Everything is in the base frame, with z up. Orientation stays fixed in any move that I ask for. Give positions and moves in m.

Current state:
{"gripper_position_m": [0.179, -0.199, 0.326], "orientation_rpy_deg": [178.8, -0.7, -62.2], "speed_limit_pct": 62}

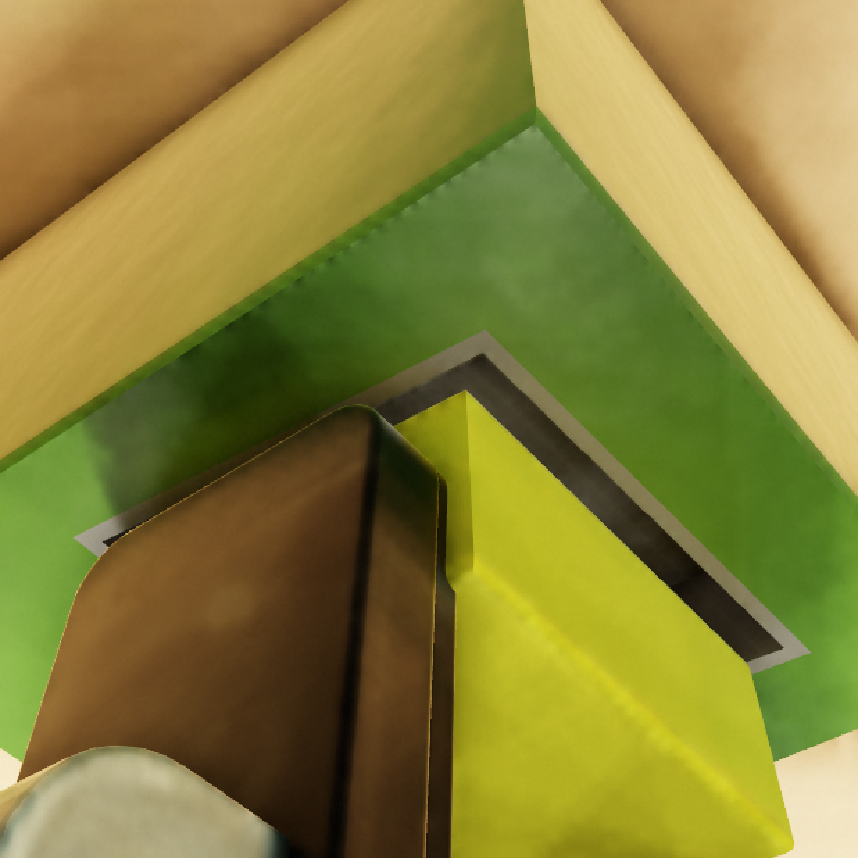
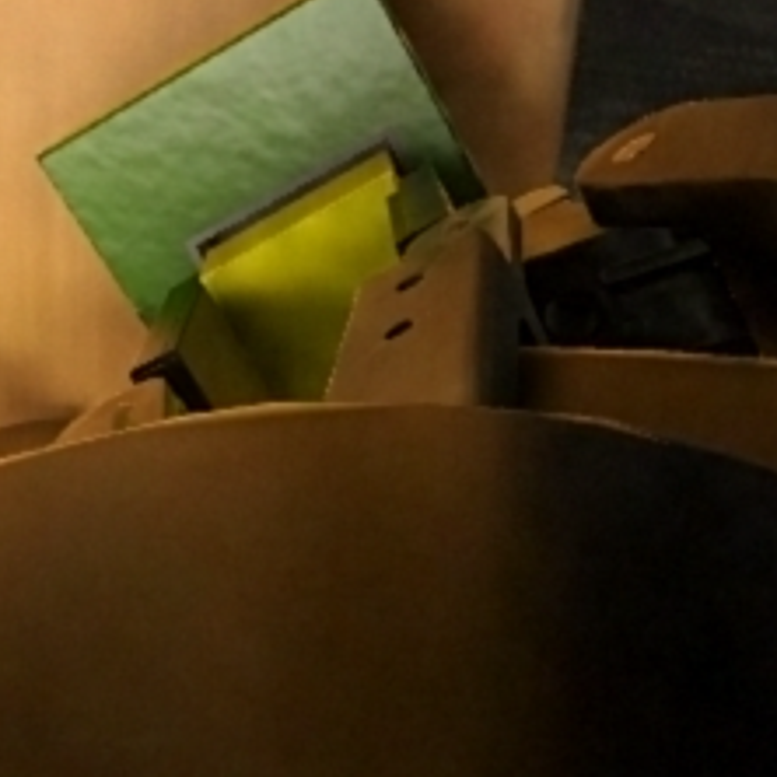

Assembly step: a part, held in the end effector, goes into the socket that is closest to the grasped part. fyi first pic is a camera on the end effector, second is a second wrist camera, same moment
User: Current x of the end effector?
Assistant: 0.179
